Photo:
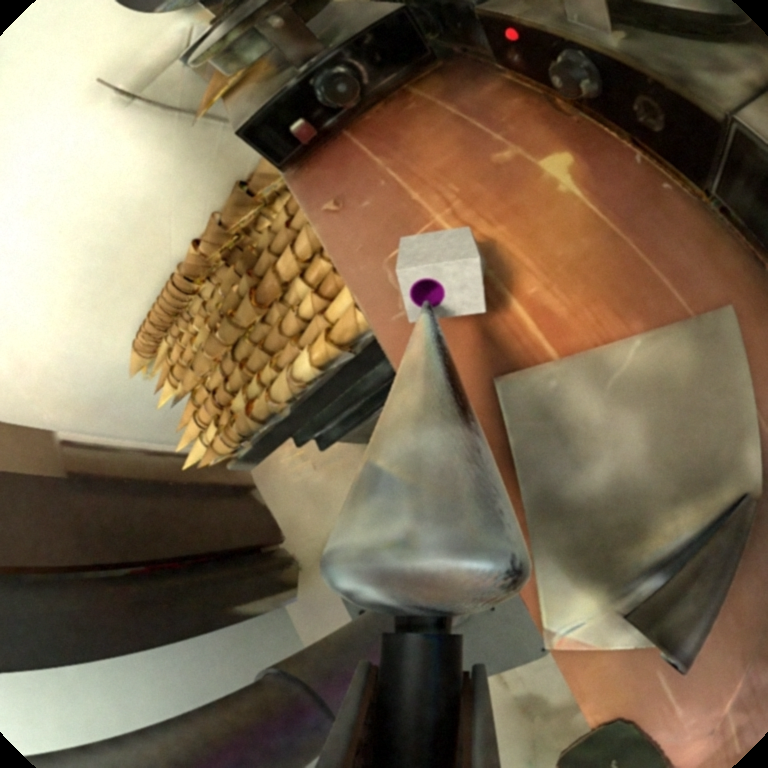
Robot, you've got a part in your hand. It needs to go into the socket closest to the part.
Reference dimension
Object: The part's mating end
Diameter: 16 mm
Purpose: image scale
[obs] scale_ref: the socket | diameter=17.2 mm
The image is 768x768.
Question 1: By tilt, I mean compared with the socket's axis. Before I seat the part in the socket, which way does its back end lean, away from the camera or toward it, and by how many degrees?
Away from the camera, by 5 degrees.
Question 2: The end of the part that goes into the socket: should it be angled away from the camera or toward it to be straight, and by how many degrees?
Away from the camera, 5°
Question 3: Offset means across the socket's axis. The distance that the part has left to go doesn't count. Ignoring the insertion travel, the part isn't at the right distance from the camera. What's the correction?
Bring it closer to the camera.
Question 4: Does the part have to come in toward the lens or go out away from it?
in
